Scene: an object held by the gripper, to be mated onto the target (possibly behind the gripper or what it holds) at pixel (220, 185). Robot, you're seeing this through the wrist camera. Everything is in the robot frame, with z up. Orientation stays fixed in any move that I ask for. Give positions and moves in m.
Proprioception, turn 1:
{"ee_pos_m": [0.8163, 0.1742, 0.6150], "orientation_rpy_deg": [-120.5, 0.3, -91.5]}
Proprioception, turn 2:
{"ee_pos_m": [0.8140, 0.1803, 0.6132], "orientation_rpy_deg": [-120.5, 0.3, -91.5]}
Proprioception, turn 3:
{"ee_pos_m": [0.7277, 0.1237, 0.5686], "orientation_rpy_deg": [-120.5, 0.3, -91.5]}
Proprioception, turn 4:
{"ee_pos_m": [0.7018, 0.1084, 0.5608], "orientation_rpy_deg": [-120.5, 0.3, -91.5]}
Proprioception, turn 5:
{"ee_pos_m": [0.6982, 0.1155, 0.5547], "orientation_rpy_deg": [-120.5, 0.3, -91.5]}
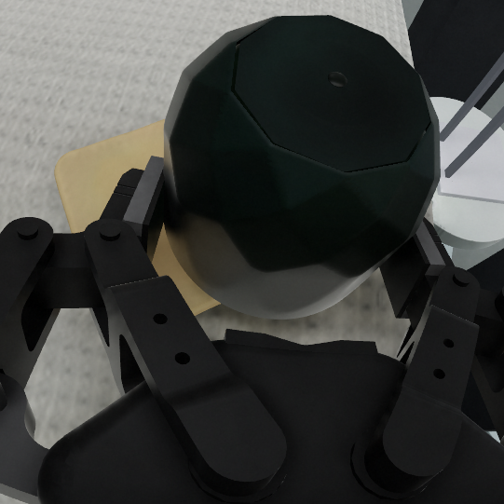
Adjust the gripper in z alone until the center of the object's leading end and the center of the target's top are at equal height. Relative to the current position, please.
[0.0000, 0.0000, -0.0098]
